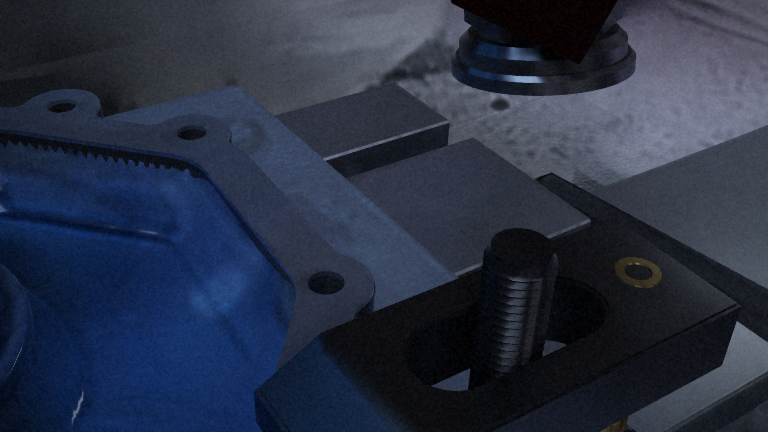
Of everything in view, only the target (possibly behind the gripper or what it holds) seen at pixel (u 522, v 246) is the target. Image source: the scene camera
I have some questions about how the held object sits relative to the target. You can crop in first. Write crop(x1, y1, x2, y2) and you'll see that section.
crop(310, 0, 740, 430)
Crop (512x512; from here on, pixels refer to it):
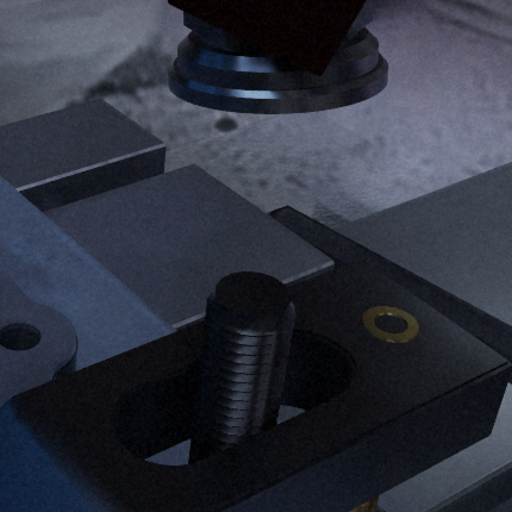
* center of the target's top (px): (253, 293)
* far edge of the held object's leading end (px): (282, 51)
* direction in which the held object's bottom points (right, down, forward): [0.06, 0.90, 0.43]
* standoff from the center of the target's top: 36.6 mm
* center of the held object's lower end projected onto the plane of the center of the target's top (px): (248, 279)
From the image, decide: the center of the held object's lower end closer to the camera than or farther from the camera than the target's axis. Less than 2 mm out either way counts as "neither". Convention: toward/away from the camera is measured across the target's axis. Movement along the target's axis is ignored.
farther
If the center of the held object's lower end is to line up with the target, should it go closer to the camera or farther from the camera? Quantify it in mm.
closer, 3.8 mm
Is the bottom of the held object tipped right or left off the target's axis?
right
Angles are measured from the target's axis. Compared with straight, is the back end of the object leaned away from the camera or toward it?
Away from the camera
